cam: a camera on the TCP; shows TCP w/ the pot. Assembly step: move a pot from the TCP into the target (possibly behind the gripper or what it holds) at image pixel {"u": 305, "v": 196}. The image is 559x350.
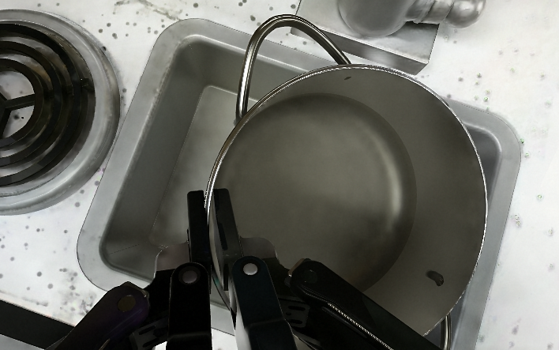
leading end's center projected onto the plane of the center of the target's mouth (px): (306, 197)
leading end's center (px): (310, 197)
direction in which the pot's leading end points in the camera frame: [-0.21, -0.05, 0.98]

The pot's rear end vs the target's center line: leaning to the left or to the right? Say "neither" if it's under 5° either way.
right

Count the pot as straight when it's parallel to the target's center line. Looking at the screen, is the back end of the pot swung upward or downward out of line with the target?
downward

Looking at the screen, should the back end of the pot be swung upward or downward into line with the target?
upward
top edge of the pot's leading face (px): (314, 107)
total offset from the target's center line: 1 mm
